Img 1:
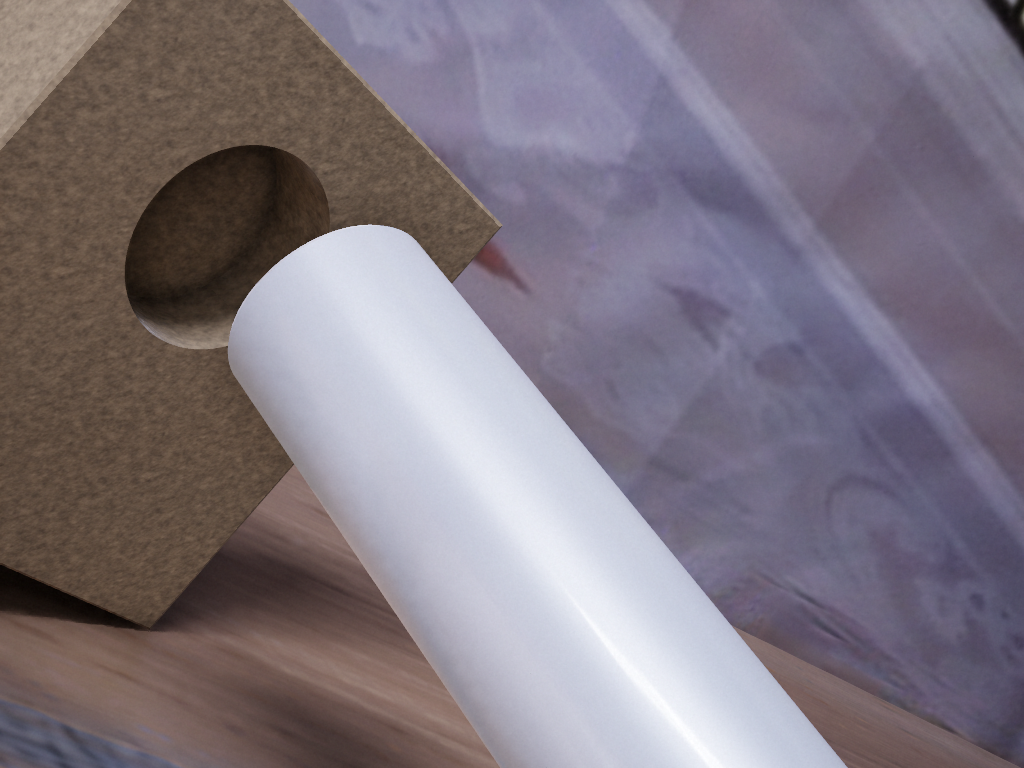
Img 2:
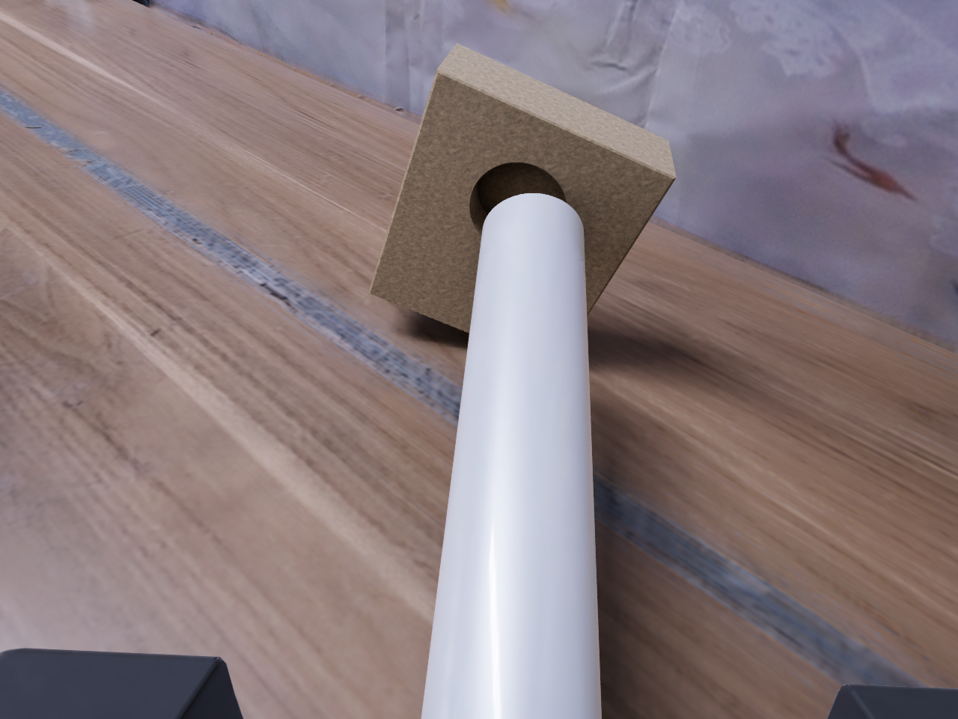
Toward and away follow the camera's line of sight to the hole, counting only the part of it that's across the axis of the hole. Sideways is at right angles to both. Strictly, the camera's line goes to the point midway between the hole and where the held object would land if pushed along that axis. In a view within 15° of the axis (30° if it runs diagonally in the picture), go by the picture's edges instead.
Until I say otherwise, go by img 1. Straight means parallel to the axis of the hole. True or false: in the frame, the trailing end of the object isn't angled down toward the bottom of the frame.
False

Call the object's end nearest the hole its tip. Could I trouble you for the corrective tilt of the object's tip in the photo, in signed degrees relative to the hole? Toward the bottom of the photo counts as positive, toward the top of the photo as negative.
+8°

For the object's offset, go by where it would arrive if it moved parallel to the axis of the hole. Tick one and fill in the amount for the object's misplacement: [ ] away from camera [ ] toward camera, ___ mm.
Away from camera, 7.5 mm

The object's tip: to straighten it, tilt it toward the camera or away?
Away, by 9°.
